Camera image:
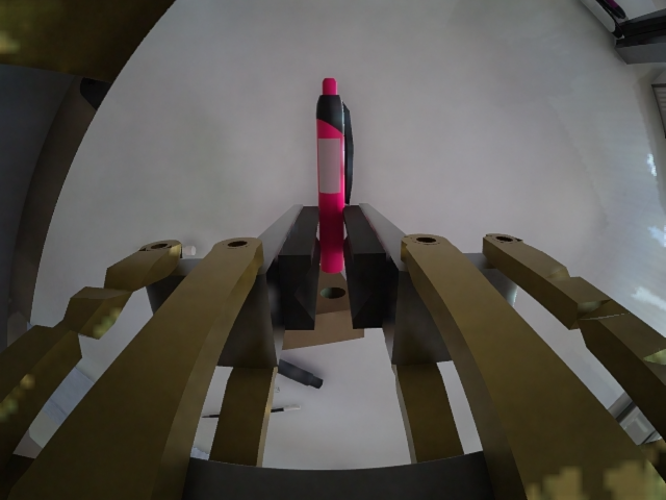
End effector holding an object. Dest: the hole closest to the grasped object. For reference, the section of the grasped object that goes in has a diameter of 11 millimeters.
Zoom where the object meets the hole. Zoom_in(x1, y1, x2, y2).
zoom_in(230, 170, 410, 350)
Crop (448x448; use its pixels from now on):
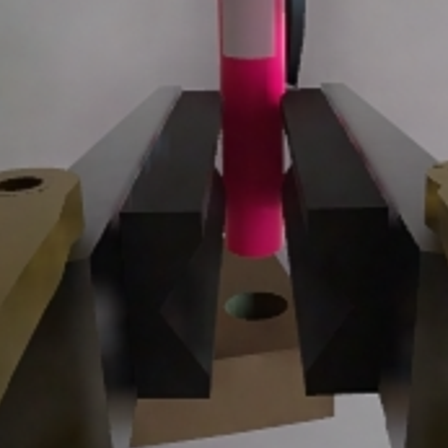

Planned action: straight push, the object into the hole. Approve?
No. Swing the object's rear end 6 degrees away from the camera, pivoting on its leading end. Shift the object 1.5 mm away from the camera. Then slide it straight in.

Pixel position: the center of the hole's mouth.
[256, 305]

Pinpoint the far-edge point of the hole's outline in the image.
[256, 291]

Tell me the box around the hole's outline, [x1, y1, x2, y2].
[224, 291, 288, 320]

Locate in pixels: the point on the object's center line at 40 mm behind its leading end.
[251, 32]

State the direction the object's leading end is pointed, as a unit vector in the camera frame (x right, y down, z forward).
[0.01, 0.90, 0.43]

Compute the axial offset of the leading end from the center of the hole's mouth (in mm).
13.9 mm

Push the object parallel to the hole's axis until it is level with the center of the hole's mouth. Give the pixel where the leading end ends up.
[256, 309]
